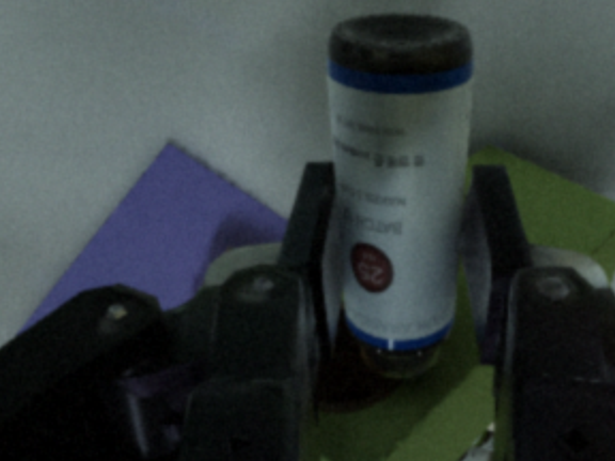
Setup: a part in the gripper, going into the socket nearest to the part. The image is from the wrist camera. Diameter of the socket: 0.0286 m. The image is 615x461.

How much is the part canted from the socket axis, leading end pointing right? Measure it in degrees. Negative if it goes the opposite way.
-1.9
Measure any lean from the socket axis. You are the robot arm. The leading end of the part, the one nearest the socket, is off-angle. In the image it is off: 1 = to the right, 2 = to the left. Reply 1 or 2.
2
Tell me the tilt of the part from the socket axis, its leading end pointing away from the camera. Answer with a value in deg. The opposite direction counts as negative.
-8.6
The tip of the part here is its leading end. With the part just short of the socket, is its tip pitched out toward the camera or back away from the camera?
Out toward the camera
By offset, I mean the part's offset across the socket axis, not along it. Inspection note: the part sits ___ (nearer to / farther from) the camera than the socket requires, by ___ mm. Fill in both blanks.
Nearer to, 4.5 mm
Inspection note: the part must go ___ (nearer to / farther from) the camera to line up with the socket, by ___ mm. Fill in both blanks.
Farther from, 4.5 mm
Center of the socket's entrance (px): [341, 352]
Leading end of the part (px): [400, 350]
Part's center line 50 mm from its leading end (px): [400, 147]
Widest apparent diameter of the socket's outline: 119 px
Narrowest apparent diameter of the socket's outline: 92 px
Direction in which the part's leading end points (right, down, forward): [-0.01, 0.78, 0.63]
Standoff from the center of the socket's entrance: 4.7 mm
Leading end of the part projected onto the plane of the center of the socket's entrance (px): [400, 362]
